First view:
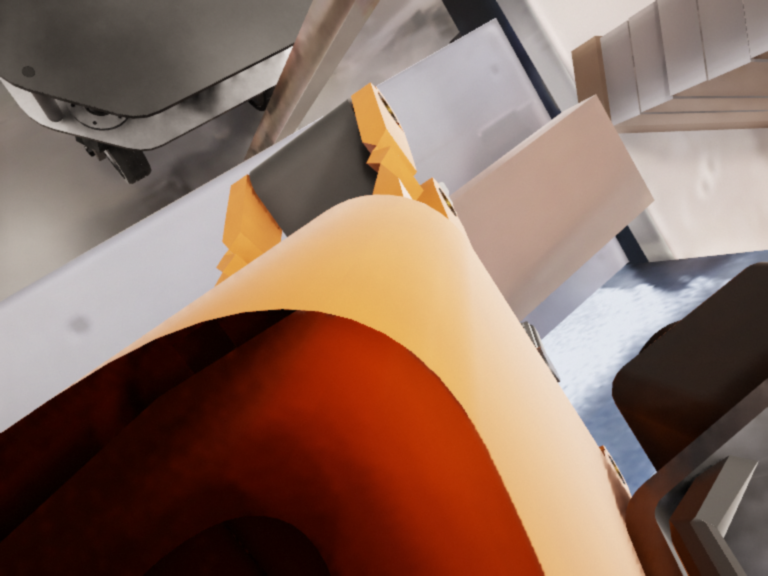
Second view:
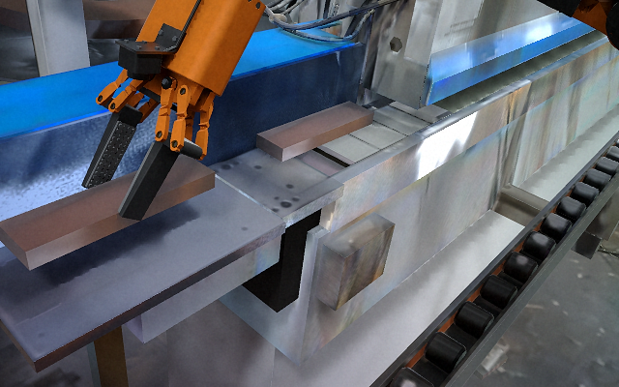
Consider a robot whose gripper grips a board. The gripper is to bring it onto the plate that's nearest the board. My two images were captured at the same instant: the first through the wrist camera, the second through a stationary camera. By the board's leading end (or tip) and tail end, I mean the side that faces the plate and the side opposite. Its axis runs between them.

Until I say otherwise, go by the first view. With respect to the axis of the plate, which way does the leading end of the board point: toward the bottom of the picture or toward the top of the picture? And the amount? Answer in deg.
0°

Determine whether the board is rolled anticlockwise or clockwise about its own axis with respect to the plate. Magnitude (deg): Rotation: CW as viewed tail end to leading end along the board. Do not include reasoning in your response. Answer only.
1° anticlockwise

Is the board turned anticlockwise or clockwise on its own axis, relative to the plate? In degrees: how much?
1° anticlockwise

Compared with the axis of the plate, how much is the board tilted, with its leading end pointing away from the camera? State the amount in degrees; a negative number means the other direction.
0

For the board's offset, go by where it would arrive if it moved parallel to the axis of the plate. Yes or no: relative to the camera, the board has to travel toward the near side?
Yes
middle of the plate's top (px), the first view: [361, 294]
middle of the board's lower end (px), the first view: [431, 290]
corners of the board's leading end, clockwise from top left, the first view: [165, 406], [563, 111], [618, 208], [260, 523]
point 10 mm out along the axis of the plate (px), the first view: [370, 293]
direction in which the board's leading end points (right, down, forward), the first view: [-0.36, 0.04, 0.93]
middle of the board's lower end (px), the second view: [119, 211]
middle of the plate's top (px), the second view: [138, 241]
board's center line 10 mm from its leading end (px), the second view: [118, 201]
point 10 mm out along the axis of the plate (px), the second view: [137, 232]
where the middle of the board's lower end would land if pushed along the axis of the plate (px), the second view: [122, 242]
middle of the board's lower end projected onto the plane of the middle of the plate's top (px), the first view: [393, 293]
